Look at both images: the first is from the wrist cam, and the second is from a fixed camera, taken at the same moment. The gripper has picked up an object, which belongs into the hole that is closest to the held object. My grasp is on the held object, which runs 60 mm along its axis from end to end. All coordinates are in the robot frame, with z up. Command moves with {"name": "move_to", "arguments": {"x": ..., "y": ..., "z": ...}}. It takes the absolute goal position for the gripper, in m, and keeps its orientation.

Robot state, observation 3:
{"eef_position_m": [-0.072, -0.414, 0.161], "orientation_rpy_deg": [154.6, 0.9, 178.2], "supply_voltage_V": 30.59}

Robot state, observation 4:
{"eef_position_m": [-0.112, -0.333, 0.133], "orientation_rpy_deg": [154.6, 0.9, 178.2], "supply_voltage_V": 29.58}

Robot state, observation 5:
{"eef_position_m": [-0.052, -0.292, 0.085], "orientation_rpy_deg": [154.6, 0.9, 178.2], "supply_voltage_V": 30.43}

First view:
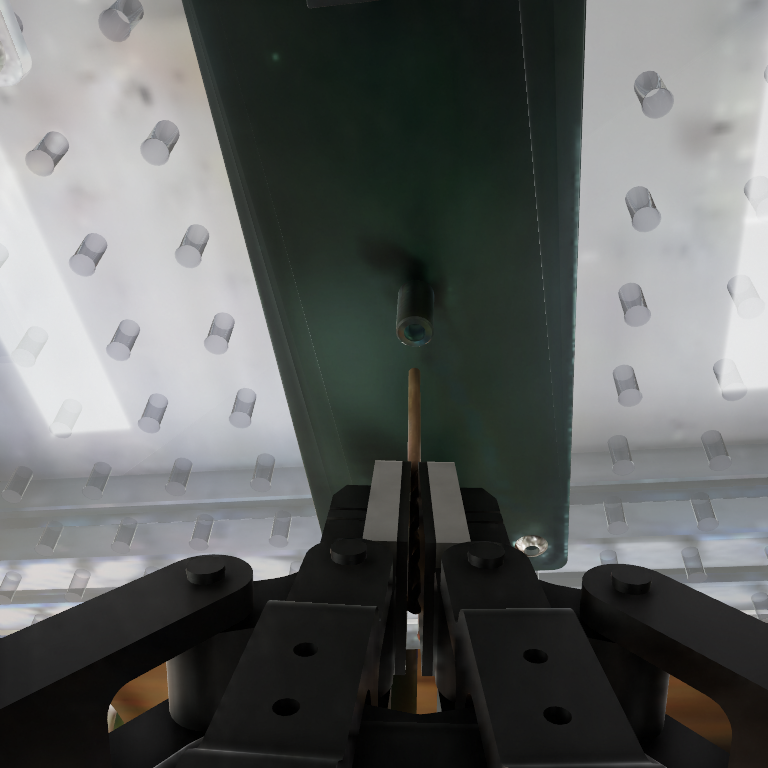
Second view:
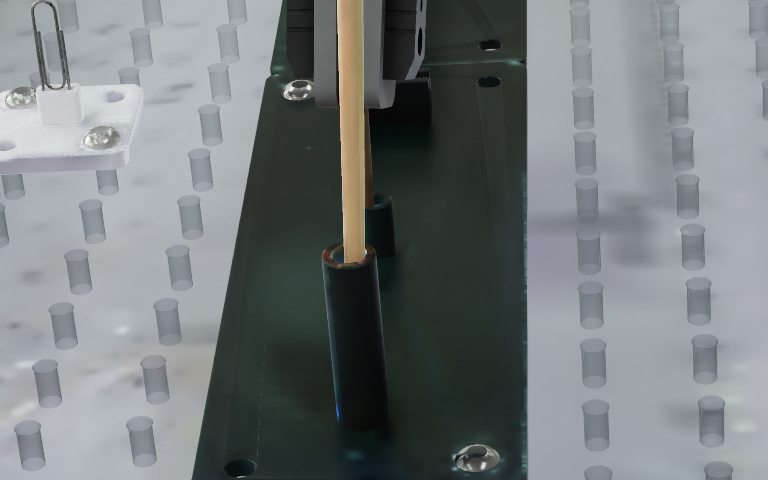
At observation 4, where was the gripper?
[-0.112, -0.333, 0.133]
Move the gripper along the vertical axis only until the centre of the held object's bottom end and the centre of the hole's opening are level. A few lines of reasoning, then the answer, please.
Now at [-0.052, -0.292, 0.085]
Move by [0.000, 0.000, -0.003]
x: -0.052 + 0.000 = -0.052
y: -0.292 + 0.000 = -0.292
z: 0.085 - 0.003 = 0.082
Answer: {"name": "move_to", "arguments": {"x": -0.052, "y": -0.292, "z": 0.082}}
